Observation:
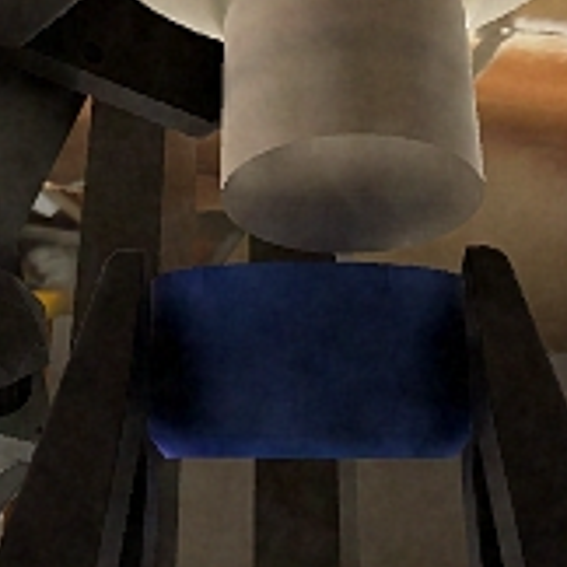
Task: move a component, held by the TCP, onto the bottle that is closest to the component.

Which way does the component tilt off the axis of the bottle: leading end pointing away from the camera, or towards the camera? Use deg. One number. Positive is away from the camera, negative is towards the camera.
-16
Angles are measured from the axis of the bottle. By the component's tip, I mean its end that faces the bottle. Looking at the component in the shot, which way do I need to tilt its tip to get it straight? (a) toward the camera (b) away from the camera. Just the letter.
b
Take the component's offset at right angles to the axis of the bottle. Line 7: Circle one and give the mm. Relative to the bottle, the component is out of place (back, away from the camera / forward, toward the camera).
Back, away from the camera, 4 mm
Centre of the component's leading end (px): (306, 280)
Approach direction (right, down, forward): [0.01, -0.80, 0.61]
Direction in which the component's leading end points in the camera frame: [0.00, -0.93, 0.36]
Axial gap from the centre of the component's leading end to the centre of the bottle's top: 6 mm
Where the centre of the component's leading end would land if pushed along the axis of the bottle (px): (305, 218)
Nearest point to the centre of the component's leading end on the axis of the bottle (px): (354, 262)
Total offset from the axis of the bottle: 6 mm
